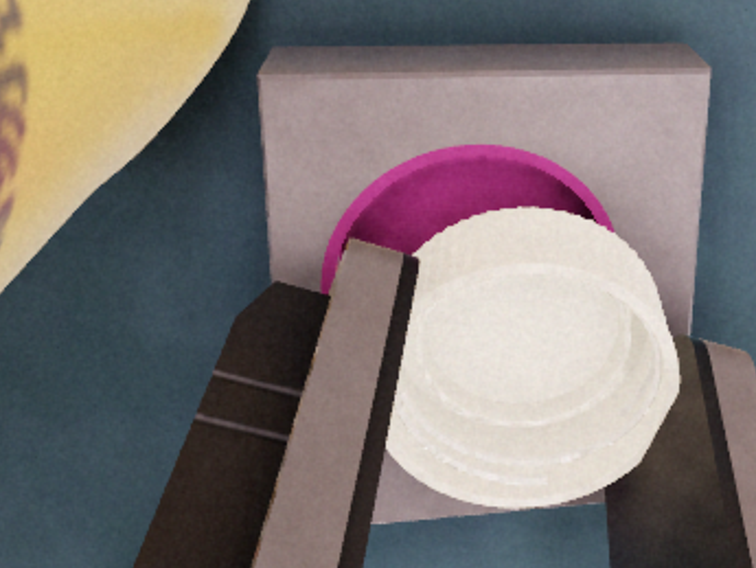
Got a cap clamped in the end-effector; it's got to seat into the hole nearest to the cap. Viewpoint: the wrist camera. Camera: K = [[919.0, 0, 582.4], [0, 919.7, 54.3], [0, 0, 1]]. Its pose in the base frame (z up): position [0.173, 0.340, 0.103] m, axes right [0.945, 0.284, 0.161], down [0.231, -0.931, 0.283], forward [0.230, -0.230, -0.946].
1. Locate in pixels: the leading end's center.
(523, 319)
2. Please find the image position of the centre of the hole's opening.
(474, 283)
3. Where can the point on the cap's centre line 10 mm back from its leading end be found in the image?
(525, 387)
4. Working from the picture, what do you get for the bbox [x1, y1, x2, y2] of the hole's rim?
[334, 157, 608, 399]
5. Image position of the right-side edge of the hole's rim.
(608, 260)
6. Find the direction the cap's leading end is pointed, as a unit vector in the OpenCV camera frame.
[-0.08, -0.39, 0.92]
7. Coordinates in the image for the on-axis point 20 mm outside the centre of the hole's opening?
(485, 395)
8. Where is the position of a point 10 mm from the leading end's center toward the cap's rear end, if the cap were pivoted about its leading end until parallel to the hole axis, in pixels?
(533, 377)
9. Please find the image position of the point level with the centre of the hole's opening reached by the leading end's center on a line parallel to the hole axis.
(517, 284)
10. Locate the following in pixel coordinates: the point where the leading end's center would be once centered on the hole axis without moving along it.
(478, 319)
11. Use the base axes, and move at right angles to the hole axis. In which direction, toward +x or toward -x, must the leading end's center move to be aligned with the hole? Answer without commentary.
-x
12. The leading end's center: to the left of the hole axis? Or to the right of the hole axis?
Right
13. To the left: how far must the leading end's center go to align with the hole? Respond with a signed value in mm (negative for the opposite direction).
5
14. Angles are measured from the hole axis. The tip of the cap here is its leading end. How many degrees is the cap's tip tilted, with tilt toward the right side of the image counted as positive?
5.0°
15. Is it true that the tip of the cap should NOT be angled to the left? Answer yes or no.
no
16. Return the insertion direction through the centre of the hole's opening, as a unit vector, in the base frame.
[0.00, 0.00, -1.00]
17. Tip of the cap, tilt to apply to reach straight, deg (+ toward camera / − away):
-5.8°
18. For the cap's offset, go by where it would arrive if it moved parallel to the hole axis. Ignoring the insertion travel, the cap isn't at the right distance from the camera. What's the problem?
It's too far from the camera.
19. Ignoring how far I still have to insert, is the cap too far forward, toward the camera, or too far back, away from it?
It's too far back.
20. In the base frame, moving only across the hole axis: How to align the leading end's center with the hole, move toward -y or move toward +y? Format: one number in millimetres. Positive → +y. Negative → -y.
-1
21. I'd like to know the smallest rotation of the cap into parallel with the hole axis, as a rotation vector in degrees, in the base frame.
[-7, 3, 0]
